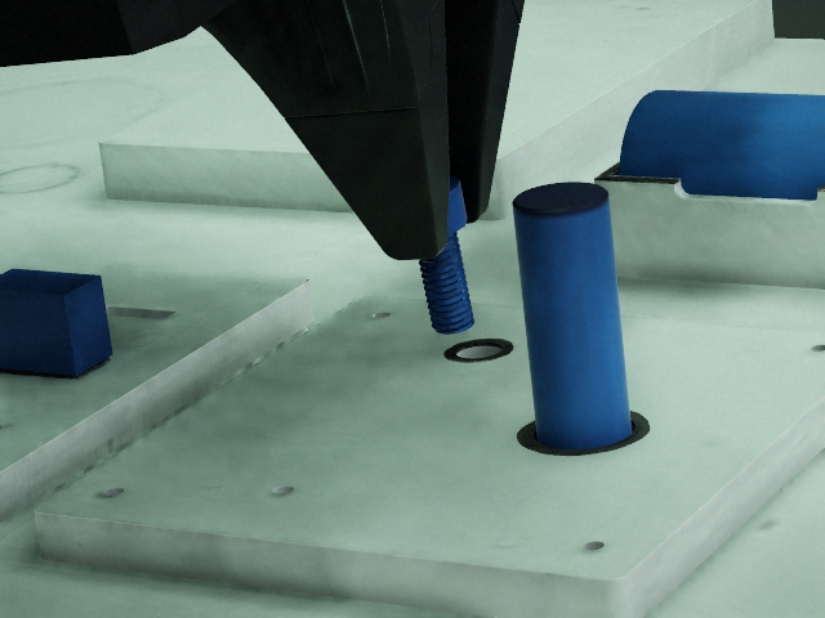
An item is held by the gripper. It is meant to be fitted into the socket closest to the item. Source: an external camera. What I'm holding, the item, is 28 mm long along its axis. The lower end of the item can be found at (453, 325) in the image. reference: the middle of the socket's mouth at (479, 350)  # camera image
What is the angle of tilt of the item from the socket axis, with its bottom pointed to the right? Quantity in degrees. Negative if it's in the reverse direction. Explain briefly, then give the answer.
Bottom at (453, 325)
10 mm back along its center line: (443, 275)
If it were straight, that would be at (447, 273)
The difference has a component of 4.2 px to the left
At about 5.51 px/mm, that's 4.2 / 5.51 = 0.8 mm
Its back end leans asin(0.8 / 10) = 5° that way, so its bottom points to the right
Answer: +5

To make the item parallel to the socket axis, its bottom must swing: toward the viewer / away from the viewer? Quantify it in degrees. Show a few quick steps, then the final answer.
Bottom at (453, 325)
10 mm back along its center line: (443, 275)
If it were straight, that would be at (447, 273)
The difference has a component of 1.8 px toward the viewer
At about 1.68 px/mm, that's 1.8 / 1.68 = 1.1 mm
Its back end leans asin(1.1 / 10) = 6° that way, so its bottom points away from the viewer
Answer: toward, 6 degrees

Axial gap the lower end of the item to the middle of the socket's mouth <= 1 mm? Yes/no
no

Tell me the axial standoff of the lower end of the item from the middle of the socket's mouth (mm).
4.5 mm

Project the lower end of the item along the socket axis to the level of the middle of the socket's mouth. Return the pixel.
(456, 348)
